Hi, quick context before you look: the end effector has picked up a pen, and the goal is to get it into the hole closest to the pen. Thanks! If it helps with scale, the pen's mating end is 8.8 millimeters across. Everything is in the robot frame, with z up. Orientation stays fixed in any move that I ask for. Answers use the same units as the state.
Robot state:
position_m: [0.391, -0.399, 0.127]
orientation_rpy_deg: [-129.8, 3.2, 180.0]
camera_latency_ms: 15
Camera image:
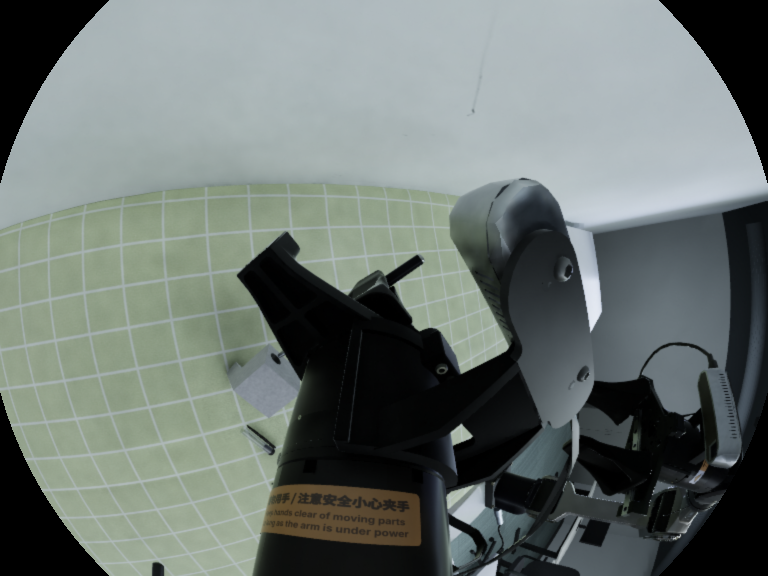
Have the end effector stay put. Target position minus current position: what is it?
[0.000, 0.000, 0.000]

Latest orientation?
[-129.8, 3.2, 180.0]
